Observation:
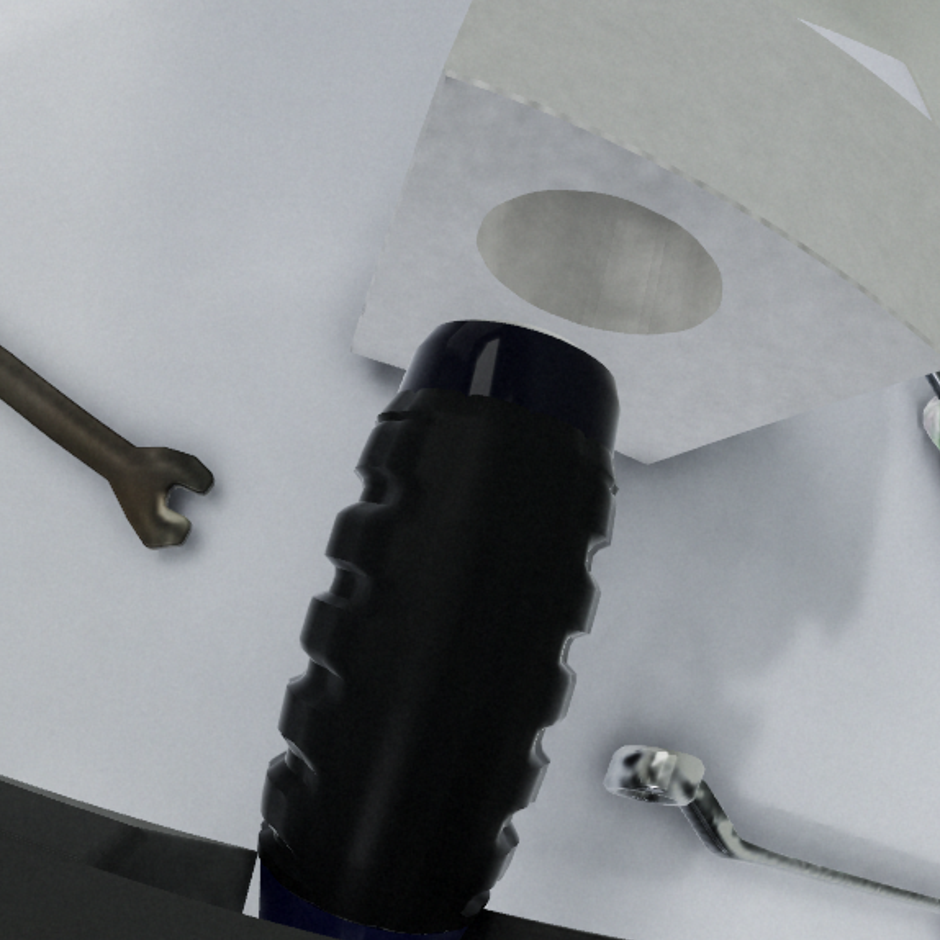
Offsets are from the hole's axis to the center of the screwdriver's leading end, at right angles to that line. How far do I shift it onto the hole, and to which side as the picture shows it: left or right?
7.1 mm to the right
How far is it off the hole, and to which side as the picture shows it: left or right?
7.1 mm to the left
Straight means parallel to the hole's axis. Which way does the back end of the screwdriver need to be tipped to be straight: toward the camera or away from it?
The back end needs to be tipped toward the camera.
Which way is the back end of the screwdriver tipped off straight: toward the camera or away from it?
The back end is tipped away from the camera.
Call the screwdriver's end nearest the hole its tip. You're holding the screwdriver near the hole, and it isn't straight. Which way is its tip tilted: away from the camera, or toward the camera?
toward
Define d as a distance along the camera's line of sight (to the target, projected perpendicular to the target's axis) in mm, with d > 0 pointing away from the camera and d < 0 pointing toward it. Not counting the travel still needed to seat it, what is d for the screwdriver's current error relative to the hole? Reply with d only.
-11.3
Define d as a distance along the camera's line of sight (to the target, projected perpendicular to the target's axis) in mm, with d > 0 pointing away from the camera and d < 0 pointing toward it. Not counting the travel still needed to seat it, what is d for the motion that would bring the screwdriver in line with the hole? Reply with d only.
11.3
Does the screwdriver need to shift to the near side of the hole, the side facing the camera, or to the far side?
far
